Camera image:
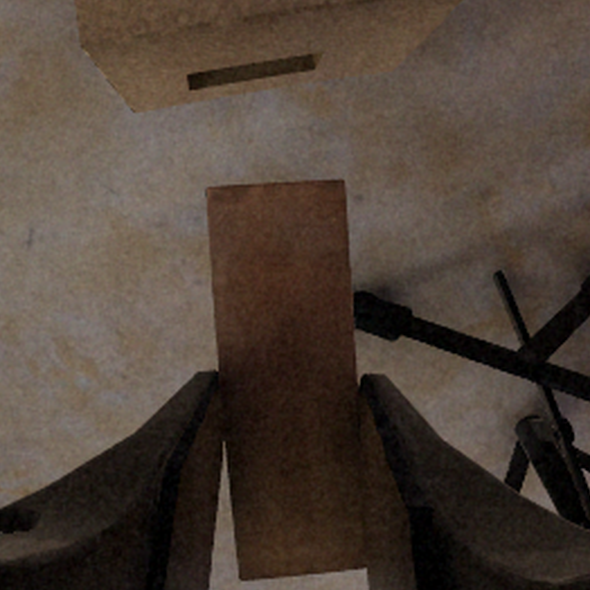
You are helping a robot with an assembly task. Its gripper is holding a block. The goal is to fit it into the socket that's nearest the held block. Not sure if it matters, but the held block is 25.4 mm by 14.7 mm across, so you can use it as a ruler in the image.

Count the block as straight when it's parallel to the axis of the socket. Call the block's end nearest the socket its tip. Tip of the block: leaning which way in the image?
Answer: Right
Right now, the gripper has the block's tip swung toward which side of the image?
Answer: Right
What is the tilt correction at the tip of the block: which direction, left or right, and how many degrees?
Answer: Left, 6.7°
